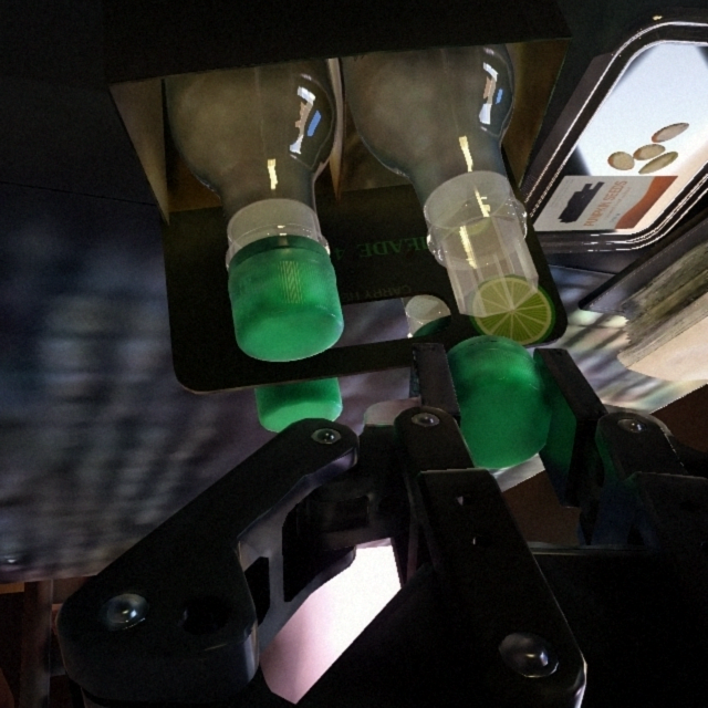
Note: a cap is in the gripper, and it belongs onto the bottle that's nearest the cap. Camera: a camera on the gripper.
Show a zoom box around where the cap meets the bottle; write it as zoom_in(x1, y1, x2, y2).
zoom_in(360, 220, 680, 540)
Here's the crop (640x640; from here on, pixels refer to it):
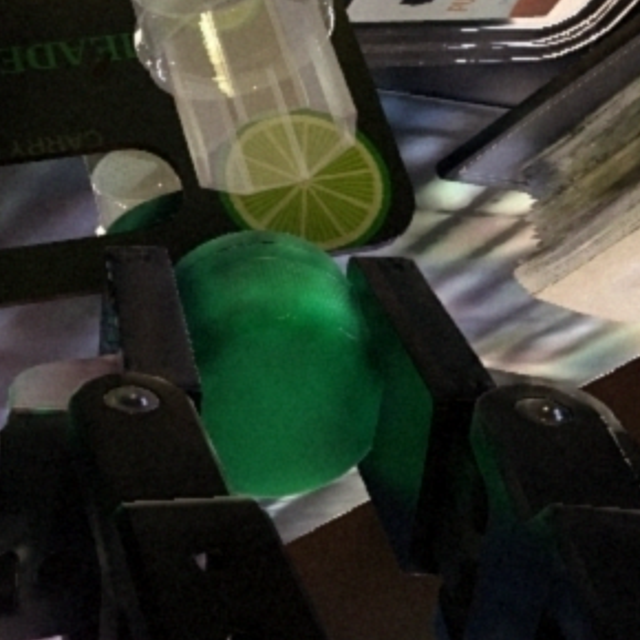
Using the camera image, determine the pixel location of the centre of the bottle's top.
(276,150)
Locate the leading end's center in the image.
(251,317)
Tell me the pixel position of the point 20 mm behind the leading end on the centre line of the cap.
(275,412)
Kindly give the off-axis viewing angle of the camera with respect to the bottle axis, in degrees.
62 degrees
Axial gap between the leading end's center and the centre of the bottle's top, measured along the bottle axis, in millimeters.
15.5 mm
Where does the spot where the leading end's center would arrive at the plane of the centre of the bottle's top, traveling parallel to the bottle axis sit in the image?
(219,211)
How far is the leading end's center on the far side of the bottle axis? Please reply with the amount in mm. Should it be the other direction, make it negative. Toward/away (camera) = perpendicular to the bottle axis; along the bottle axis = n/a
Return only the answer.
11.4
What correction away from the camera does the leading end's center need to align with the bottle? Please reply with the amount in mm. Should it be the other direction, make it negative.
-11.4
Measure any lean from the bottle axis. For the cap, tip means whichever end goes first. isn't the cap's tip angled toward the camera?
no
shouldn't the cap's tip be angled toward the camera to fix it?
yes
